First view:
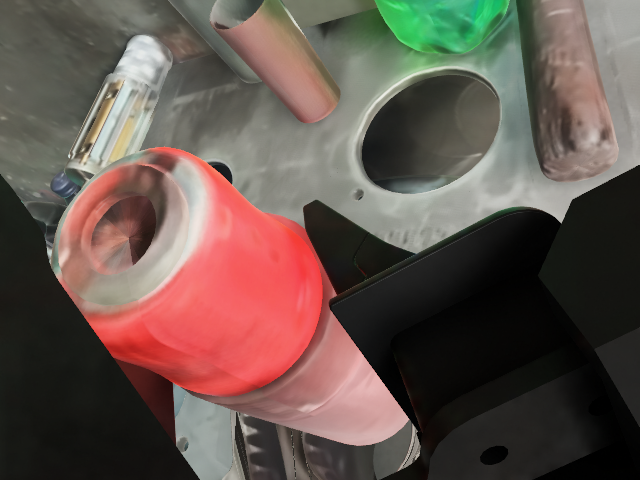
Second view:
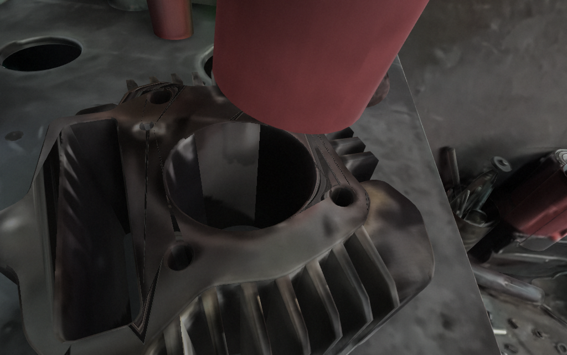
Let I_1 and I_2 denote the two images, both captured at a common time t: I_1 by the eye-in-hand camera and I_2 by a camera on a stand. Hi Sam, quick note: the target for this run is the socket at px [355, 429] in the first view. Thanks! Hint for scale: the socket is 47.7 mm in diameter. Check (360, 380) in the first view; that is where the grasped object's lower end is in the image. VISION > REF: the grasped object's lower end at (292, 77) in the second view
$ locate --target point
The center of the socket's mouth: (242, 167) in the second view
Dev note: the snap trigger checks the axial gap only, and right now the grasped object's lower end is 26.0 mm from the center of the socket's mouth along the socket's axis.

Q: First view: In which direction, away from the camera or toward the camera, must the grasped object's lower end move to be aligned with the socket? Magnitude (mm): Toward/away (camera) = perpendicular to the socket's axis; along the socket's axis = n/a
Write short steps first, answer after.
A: The first view: leading end at (360, 380), socket at (355, 429)
The second view: leading end at (292, 77), socket at (242, 167)
Let g be the gap along the axis, d the offset away from the first view's camera, and s the offset downward in the first view
s ≈ -17.3 mm
In the first view it looks 5.0 mm out along the axis: 0.47 g + 0.88 d + 0.06 s = 5.0
In the second view it looks 26.5 mm out along the axis: 0.69 g + 0.35 d - 0.64 s = 26.5
Solving: g = 25.9 mm, d = -7.0 mm
Answer: 7.0 mm away
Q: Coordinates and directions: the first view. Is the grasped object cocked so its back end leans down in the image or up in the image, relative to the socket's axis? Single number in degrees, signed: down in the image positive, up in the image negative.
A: 0
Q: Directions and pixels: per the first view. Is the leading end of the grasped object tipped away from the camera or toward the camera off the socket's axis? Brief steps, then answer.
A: If it were straight, the grasped object would be seen about 29° from end-on
It's seen about 20° from end-on
Its back end leans 29 - 20 = 9° toward the camera, so its leading end points away from the camera
Answer: away
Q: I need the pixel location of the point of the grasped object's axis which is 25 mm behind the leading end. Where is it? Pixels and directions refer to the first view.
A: (337, 365)
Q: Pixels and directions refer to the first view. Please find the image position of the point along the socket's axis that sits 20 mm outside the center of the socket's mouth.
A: (332, 418)
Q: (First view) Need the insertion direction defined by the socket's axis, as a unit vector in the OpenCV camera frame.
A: [0.48, 0.44, 0.76]
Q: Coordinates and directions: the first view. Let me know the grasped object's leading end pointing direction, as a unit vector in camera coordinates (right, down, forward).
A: [0.35, 0.39, 0.85]
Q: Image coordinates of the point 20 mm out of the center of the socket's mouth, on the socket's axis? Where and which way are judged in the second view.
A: (242, 117)
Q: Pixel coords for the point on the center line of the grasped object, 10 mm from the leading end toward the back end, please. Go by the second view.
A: (302, 46)
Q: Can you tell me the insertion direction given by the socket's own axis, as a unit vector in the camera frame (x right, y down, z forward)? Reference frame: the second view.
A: [-0.10, 0.66, 0.74]
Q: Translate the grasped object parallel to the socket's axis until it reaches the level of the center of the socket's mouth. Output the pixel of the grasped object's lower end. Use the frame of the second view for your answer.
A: (283, 143)
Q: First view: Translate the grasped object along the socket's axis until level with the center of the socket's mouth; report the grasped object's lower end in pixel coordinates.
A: (387, 396)
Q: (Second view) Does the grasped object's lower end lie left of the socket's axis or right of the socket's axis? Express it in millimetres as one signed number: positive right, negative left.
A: 13.2
